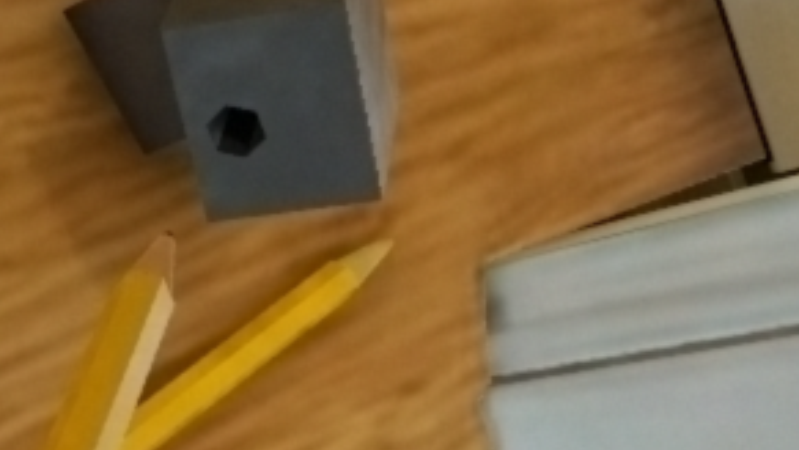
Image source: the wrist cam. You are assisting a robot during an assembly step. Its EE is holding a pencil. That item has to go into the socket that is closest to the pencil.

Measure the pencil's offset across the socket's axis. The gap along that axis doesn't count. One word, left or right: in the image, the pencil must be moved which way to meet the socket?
right
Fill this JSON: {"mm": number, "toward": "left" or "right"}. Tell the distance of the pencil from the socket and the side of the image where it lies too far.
{"mm": 4.3, "toward": "left"}
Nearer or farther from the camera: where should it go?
farther
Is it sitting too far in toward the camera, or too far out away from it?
Too far in toward the camera
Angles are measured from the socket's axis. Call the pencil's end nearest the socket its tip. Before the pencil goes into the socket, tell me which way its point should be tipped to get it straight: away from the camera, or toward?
Away
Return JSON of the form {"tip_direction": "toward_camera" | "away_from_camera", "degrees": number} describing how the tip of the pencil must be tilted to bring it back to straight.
{"tip_direction": "away_from_camera", "degrees": 2.4}
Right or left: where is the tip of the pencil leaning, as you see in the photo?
right
